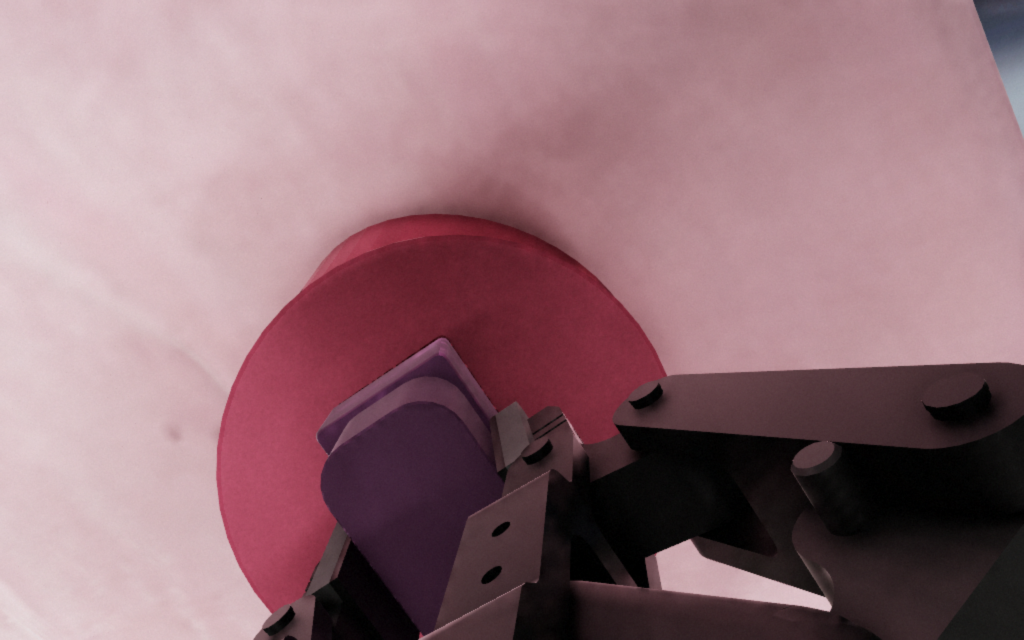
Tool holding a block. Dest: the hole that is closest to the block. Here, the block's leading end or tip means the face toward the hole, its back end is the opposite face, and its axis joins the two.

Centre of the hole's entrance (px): [459, 468]
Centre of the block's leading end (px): [464, 483]
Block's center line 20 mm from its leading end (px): [464, 518]
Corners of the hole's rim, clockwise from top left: [333, 408], [443, 332], [577, 525], [473, 598]
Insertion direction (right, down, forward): [-0.14, -0.11, 0.98]
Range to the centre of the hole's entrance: 20.6 cm
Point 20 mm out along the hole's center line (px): [465, 493]
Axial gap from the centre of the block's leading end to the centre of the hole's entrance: 30 mm
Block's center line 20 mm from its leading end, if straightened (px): [472, 515]
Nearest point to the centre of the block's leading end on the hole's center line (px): [468, 507]
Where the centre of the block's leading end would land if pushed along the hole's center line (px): [455, 447]
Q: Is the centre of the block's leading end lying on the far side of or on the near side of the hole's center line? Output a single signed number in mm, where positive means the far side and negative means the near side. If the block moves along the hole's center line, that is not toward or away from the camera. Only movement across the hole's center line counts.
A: -6
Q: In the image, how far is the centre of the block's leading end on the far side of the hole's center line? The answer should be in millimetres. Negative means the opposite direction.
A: -6
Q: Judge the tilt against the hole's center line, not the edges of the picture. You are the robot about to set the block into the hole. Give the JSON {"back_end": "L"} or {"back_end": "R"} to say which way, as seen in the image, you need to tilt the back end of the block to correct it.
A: {"back_end": "R"}
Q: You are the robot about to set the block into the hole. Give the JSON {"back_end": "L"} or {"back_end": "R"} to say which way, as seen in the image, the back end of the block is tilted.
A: {"back_end": "L"}
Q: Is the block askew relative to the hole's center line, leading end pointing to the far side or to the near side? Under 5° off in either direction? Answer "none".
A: none
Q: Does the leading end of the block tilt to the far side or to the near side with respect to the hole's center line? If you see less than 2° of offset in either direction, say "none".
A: none
